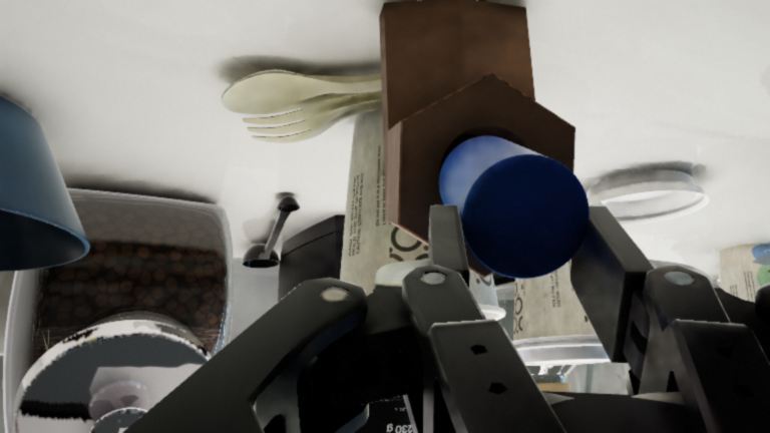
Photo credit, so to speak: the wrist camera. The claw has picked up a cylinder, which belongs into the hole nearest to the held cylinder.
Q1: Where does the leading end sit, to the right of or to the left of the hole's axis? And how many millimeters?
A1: Left, 2 mm
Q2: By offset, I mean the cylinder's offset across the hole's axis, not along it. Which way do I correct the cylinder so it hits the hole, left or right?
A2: right
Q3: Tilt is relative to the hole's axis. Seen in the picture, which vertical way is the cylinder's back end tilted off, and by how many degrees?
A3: Down, 9°
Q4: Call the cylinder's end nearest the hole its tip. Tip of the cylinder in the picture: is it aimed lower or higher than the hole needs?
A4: higher
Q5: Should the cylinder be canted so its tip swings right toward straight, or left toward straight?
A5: Left
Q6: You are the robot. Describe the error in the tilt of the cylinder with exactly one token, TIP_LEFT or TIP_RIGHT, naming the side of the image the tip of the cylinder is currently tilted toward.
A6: TIP_RIGHT
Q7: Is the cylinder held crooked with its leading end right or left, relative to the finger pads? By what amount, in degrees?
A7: Left, 2°
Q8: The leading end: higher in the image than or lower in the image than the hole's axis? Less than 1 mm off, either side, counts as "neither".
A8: Lower
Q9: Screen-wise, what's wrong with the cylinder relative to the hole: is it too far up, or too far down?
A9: It's too far down on the screen.
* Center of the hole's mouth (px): (488, 175)
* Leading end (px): (485, 182)
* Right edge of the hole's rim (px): (536, 175)
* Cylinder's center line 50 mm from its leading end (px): (517, 210)
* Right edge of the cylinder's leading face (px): (531, 183)
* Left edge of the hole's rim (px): (439, 175)
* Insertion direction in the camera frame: [-0.10, -0.04, 0.99]
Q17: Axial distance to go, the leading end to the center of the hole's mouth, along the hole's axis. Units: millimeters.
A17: Unclear when looking along the axis: roughly 0 to 12 mm. A side view would help.
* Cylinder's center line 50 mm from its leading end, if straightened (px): (536, 179)
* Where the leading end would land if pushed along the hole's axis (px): (481, 182)
